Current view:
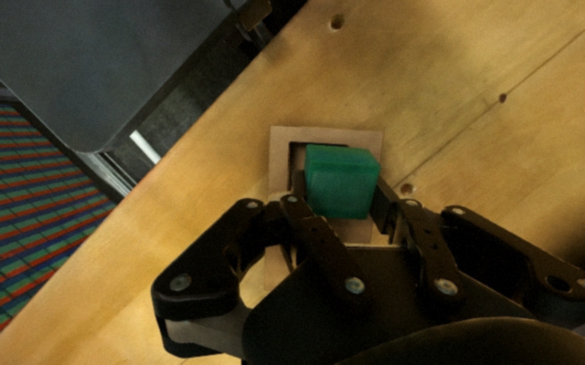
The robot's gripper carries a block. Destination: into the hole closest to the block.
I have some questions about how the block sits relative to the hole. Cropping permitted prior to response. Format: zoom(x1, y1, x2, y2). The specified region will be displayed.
zoom(210, 80, 400, 270)
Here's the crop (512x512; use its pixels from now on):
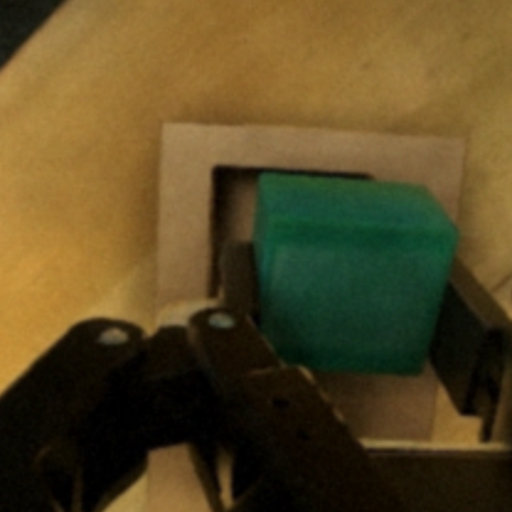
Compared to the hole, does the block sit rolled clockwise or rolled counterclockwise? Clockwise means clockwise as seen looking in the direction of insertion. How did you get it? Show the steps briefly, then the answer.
Across its leading end, its midline runs from [250, 242] to [410, 253]
Matched to the hole, that would run from [250, 245] to [410, 250]
So it's rolled about 2° clockwise
Answer: Clockwise
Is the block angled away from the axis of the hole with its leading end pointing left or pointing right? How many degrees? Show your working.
Leading end at [330, 248]
20 mm back along its center line: [345, 288]
If it were straight, that would be at [338, 263]
The difference has a component of 8.6 px right
At about 4.63 px/mm, that's 8.6 / 4.63 = 1.9 mm
Its rear end leans asin(1.9 / 20) = 5° that way, so its leading end points left
Answer: Left, 5°
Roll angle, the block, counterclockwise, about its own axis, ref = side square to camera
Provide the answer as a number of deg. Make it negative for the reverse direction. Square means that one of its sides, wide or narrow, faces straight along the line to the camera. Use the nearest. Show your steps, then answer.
Across its leading end, its midline runs from [250, 242] to [410, 253]
Square to the camera, that would run from [255, 276] to [409, 219]
So it's rolled about 27° clockwise
Answer: -27
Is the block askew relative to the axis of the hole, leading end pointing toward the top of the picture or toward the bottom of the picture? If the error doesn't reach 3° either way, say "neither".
Up
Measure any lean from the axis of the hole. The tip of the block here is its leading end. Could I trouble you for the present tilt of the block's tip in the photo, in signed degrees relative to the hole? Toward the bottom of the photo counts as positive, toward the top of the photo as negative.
-16°
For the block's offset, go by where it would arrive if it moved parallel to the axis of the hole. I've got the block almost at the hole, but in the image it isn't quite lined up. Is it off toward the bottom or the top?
top
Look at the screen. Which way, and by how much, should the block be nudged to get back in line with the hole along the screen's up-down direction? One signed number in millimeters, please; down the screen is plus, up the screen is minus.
+1.1 mm
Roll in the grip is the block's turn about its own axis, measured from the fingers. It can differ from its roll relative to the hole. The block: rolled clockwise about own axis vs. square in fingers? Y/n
Yes
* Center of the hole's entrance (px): [287, 245]
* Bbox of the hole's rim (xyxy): [204, 164, 375, 323]
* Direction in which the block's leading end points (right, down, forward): [-0.03, -0.47, 0.88]
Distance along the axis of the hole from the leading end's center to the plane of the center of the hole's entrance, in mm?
Hard to tell from nearly end-on: probably 0 to 17 mm. A look from the side would help.
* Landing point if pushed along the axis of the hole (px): [327, 241]
